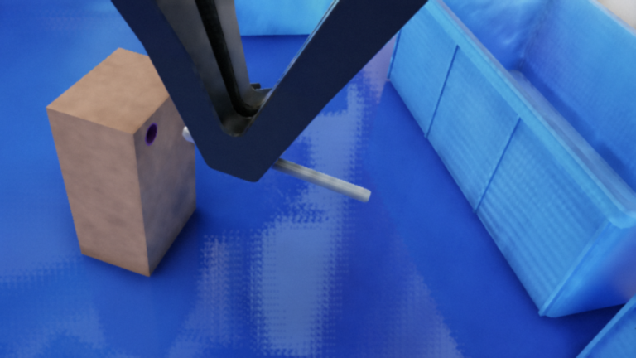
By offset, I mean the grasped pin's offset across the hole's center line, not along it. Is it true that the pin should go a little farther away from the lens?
Yes
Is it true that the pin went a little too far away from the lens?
No
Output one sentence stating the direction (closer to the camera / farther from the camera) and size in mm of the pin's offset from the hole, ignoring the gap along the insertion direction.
The pin is 3.7 mm closer to the camera.
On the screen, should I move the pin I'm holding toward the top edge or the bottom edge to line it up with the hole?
bottom
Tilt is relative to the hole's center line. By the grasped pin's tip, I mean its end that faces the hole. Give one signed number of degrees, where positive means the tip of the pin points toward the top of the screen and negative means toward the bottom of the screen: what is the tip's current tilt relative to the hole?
3
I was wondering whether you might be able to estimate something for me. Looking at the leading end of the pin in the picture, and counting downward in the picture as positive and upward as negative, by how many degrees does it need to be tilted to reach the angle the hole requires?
+3°
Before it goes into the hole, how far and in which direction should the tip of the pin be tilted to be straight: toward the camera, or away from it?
2° away from the camera
